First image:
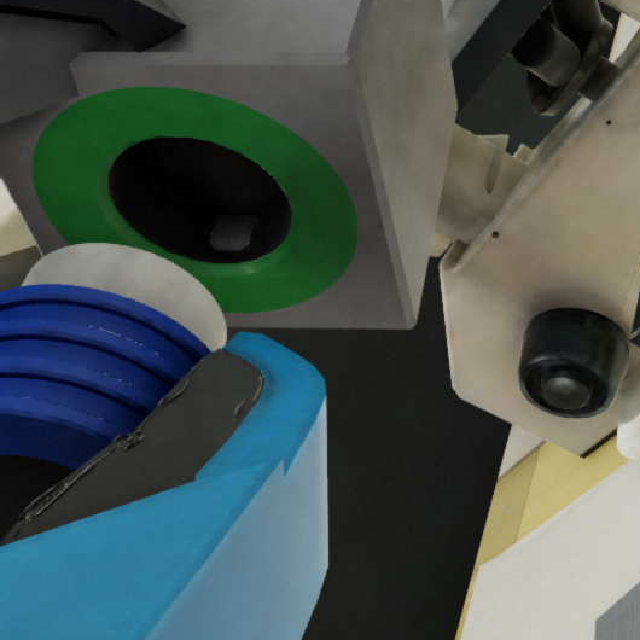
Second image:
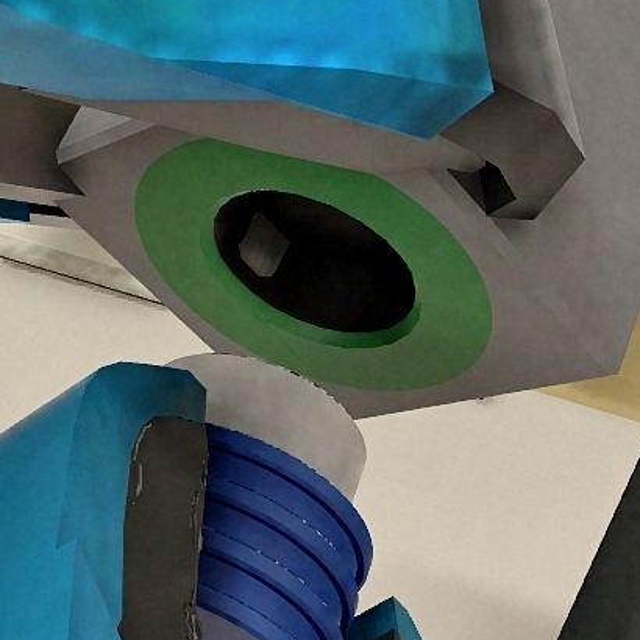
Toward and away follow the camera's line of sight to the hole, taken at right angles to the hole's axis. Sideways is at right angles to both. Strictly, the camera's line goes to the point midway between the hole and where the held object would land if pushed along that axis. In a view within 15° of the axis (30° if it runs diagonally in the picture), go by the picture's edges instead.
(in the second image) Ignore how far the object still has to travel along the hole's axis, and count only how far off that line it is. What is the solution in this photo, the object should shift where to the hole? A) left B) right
A
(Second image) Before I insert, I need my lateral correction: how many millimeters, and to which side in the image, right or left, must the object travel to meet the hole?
3 mm, left
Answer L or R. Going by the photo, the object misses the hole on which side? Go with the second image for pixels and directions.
R
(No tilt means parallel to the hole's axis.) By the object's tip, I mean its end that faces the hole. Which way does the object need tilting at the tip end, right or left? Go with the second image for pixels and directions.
Right
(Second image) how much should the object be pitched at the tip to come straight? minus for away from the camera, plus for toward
+4°
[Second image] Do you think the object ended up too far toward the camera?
Yes
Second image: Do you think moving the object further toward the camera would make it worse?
Yes
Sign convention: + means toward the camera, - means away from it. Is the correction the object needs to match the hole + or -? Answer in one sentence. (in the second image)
The correction is -.
